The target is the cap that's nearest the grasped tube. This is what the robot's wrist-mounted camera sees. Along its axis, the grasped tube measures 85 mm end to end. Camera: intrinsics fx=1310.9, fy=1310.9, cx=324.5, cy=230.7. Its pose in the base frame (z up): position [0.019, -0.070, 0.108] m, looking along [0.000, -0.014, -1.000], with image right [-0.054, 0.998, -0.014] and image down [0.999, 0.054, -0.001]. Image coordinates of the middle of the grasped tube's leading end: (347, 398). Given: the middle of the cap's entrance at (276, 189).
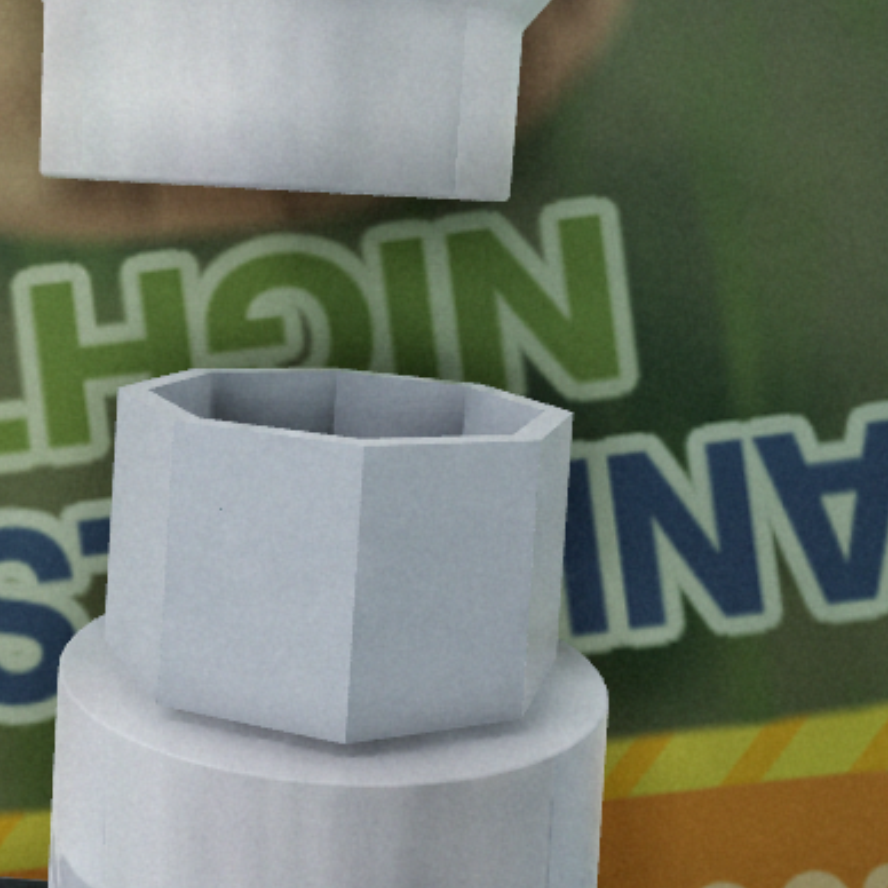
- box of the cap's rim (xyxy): [72, 178, 479, 200]
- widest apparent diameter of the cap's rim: 408 px
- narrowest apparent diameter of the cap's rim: 0 px
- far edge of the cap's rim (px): (281, 189)
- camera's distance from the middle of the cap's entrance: 8.2 cm
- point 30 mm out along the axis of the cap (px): (251, 665)
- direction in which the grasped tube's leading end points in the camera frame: [0.06, -1.00, -0.03]
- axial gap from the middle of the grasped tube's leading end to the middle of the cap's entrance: 10.8 mm
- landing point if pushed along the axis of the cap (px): (358, 193)
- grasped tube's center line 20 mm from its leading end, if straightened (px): (327, 772)
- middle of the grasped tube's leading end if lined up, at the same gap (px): (267, 362)

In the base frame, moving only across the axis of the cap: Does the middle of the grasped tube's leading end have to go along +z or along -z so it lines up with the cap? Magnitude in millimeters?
Can't tell exactly from this view: somewhere between 21.0 mm -z and 10.0 mm -z. A closer look or another angle would help.

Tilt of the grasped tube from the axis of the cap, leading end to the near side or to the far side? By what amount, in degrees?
0 degrees

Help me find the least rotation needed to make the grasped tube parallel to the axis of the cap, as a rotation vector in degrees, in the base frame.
[0, 0, 0]

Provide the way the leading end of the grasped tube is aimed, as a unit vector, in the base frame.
[-1.00, 0.00, 0.03]

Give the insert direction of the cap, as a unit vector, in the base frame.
[-1.00, 0.00, 0.03]

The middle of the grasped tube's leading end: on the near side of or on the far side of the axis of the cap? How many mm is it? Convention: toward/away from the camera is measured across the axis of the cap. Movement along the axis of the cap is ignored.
Can't tell exactly from this view: probably between 20.0 mm to the near side and 0.0 mm. I'd look again from closer, or from another side.

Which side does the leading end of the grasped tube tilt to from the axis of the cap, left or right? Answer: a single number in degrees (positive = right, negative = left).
0
